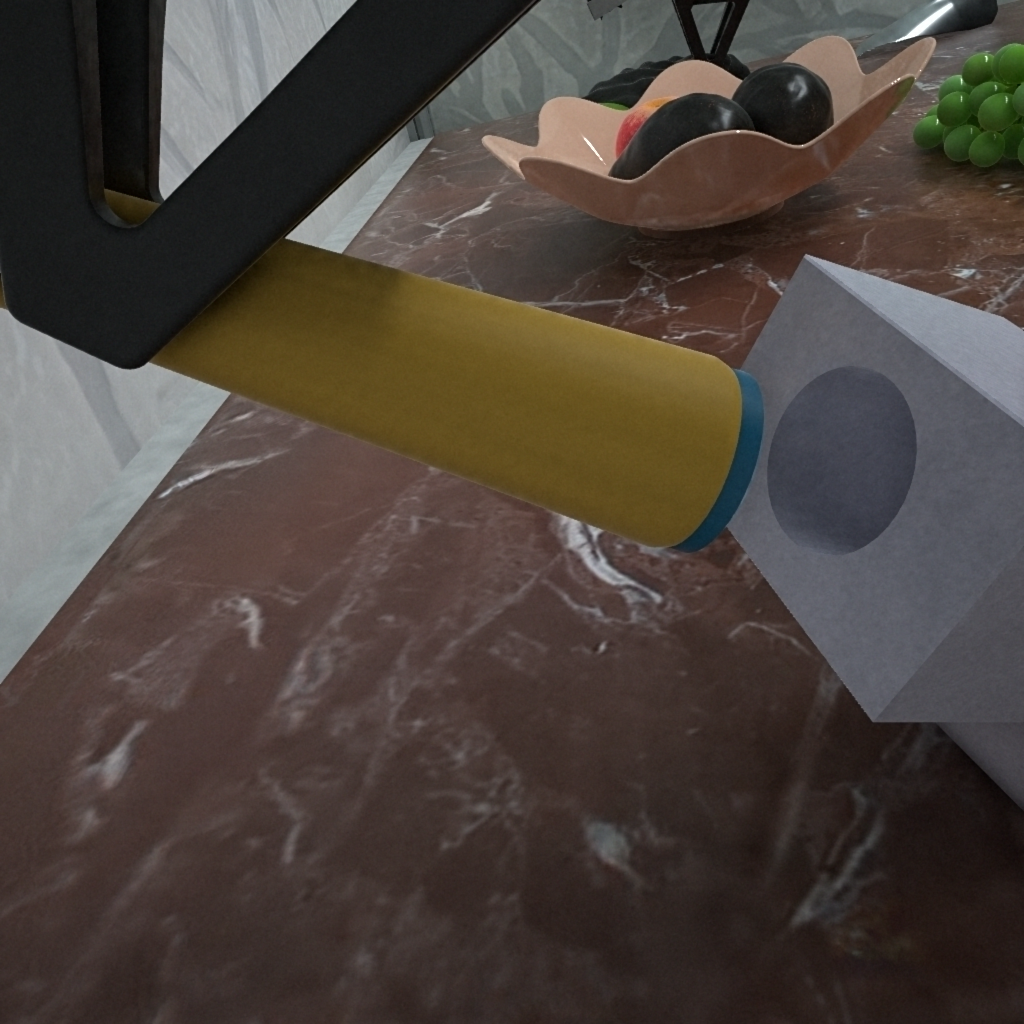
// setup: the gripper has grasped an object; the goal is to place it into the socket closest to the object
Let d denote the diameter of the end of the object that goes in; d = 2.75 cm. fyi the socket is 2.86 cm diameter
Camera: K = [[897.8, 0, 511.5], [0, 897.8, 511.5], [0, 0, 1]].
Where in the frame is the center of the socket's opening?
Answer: [834, 461]

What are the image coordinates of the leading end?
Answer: [715, 463]

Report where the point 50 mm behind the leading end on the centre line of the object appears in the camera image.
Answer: [369, 352]

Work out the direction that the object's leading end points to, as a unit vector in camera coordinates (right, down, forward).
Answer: [0.93, 0.27, 0.24]

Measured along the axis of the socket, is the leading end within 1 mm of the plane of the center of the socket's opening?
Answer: No

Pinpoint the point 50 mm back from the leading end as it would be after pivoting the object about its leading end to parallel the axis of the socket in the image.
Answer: [374, 407]

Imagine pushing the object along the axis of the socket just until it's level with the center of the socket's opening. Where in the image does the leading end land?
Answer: [827, 482]

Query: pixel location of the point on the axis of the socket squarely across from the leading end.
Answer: [723, 440]

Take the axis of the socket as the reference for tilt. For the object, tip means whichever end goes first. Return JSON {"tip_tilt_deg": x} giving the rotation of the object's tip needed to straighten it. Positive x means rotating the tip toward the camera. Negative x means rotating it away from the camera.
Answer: {"tip_tilt_deg": -13}

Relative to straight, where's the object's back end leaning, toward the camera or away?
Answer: It's leaning away from the camera.

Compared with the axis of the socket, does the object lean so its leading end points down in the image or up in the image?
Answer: Down

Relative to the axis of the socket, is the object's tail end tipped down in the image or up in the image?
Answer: Up
